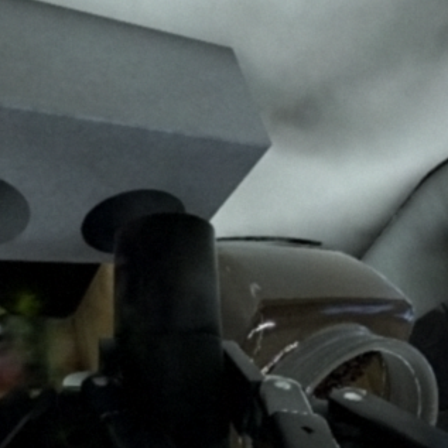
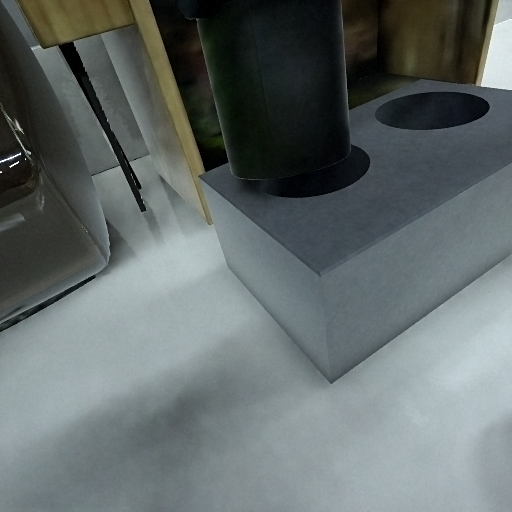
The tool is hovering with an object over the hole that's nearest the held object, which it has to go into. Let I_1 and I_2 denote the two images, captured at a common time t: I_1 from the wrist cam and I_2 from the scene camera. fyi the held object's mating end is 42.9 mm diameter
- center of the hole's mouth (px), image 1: (133, 225)
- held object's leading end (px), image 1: (163, 236)
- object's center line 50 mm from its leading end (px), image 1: (167, 351)
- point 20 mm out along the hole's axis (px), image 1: (141, 264)
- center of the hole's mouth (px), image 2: (308, 166)
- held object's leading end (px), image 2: (289, 160)
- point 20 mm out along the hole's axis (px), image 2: (303, 114)
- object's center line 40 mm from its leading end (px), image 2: (269, 30)
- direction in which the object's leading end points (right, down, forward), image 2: [0.20, 0.87, 0.45]
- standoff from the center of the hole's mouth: 8 mm
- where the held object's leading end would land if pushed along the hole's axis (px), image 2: (292, 180)
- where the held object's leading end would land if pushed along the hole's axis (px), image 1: (160, 220)

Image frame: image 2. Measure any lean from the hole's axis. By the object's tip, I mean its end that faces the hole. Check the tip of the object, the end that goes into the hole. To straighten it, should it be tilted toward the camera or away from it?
Away from it

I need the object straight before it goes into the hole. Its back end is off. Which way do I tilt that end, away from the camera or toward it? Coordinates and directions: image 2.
Toward the camera.

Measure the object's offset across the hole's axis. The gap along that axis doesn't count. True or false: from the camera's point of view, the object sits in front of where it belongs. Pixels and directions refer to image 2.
True

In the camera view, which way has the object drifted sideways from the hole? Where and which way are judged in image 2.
To the left

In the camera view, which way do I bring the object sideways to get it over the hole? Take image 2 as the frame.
To the right

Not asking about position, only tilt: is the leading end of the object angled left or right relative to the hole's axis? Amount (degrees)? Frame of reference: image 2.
right, 1 degree

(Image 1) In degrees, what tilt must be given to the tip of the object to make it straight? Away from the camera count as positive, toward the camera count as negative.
+7°

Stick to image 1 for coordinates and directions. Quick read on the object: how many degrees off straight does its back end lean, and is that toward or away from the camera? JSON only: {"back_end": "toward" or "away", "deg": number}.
{"back_end": "away", "deg": 7}
